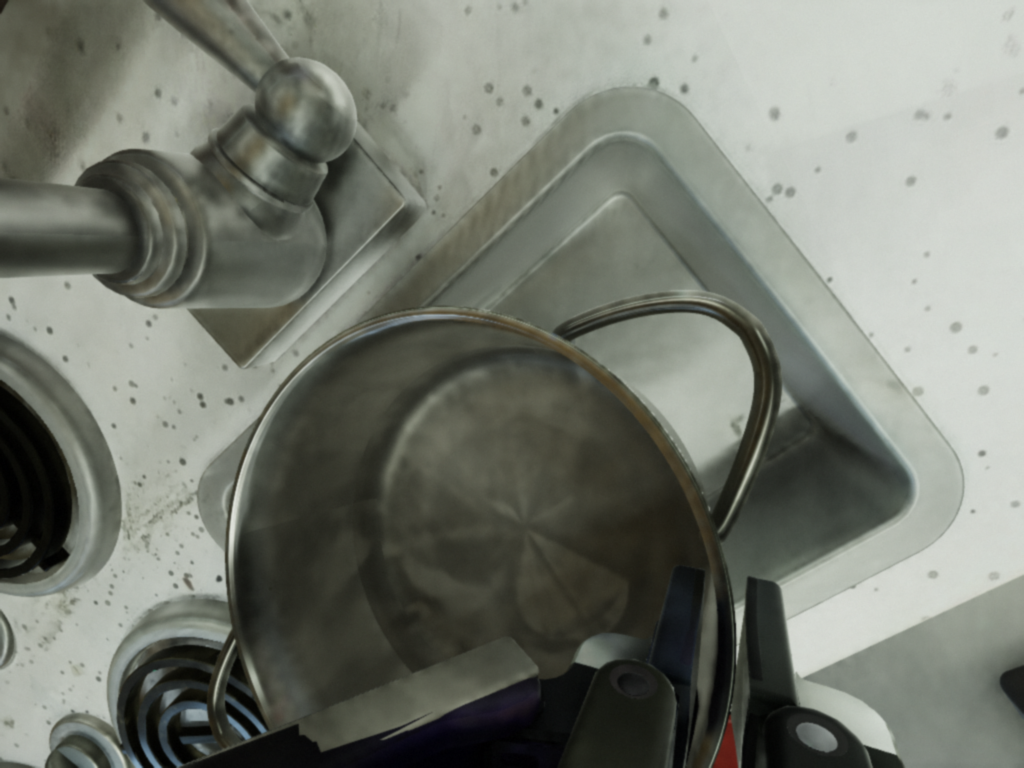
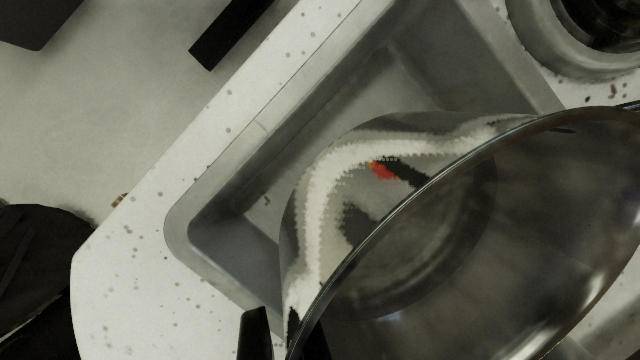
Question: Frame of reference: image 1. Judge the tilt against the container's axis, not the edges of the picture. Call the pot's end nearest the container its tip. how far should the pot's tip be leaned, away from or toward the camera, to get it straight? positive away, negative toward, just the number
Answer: -9.8°
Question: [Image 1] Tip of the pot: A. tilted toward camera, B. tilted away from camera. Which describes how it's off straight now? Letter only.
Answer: B
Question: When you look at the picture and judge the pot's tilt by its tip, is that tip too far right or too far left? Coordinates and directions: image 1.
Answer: The tip is too far right.
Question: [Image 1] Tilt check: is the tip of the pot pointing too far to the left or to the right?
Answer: right
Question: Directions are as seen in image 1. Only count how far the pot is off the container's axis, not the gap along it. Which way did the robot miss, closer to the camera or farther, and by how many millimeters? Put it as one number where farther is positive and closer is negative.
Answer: -6.5 mm
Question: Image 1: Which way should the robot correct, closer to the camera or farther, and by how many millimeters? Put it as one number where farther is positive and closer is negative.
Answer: +6.5 mm
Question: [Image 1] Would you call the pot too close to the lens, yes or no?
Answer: Yes
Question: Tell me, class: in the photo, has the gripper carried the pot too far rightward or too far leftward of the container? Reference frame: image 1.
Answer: It has carried it too far rightward.
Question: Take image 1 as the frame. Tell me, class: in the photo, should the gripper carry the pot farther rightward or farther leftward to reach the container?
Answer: It should carry it farther leftward.
